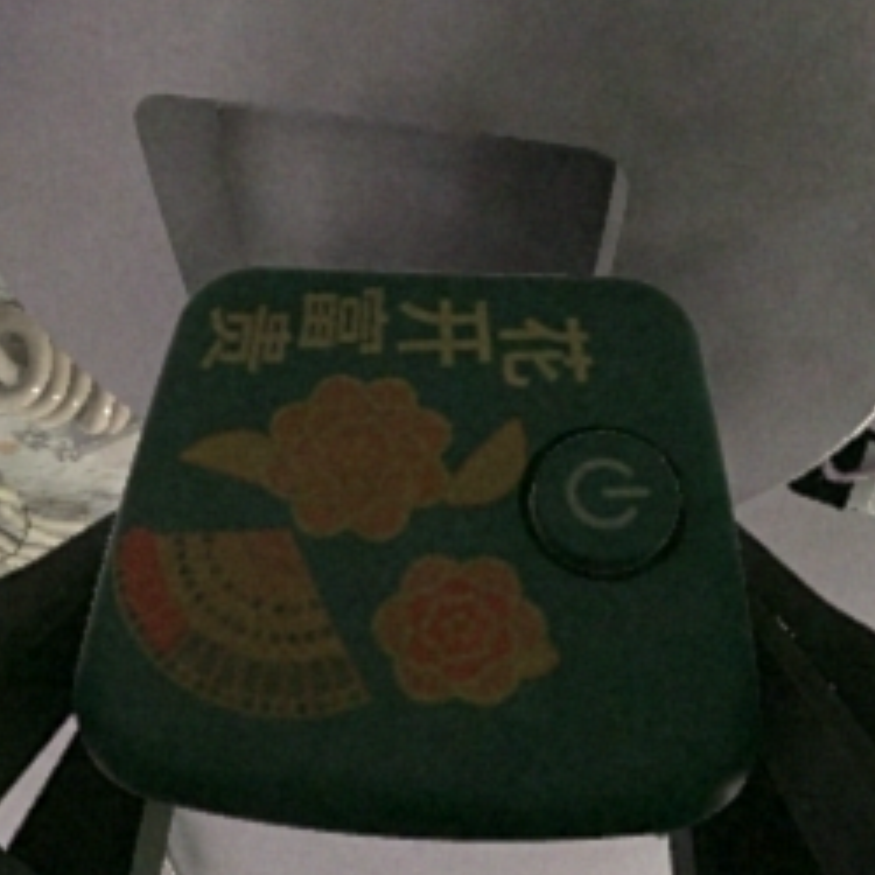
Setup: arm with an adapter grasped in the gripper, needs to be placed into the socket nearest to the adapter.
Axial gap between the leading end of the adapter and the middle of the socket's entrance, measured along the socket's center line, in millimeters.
5 mm

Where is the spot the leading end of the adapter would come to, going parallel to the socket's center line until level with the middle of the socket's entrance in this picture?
(447, 367)

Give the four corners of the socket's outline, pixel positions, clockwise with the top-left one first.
(125, 89), (636, 155), (562, 454), (218, 383)

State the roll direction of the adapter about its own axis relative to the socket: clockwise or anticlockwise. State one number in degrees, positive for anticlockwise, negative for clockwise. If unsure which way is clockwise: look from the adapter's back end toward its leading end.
1

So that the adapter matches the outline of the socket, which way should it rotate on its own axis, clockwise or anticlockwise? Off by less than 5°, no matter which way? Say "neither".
neither

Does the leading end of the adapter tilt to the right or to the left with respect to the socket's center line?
Left

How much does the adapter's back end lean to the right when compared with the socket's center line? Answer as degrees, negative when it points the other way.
10

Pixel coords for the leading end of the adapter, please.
(440, 394)

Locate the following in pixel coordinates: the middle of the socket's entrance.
(371, 302)

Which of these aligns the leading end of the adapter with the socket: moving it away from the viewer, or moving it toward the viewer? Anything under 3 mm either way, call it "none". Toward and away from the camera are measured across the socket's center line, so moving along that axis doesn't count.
Toward

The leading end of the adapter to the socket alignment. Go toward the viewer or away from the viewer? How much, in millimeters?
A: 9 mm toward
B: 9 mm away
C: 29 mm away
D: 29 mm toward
A

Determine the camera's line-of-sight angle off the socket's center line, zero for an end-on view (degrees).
51°

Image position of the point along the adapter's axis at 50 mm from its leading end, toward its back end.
(419, 767)
